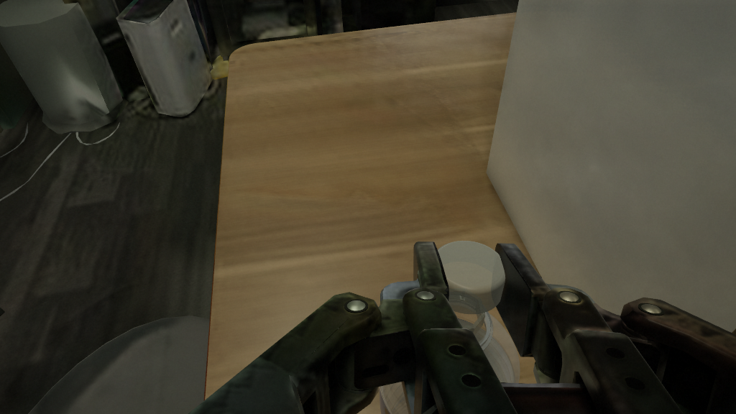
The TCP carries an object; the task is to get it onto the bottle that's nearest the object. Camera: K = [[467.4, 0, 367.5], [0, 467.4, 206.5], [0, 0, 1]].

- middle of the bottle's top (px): (459, 308)
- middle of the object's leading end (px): (465, 286)
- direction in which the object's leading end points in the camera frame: [0.00, 0.80, 0.59]
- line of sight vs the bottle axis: 33°
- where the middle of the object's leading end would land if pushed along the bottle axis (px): (458, 322)
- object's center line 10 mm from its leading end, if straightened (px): (468, 269)
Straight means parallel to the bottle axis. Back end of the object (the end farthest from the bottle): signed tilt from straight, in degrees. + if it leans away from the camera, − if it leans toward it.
9°
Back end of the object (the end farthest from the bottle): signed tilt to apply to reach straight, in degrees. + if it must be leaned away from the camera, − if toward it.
-9°
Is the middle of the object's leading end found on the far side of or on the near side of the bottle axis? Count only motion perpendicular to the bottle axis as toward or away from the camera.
near side
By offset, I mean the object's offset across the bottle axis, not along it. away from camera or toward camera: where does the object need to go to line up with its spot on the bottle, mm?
away from camera, 6.4 mm
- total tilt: 9°
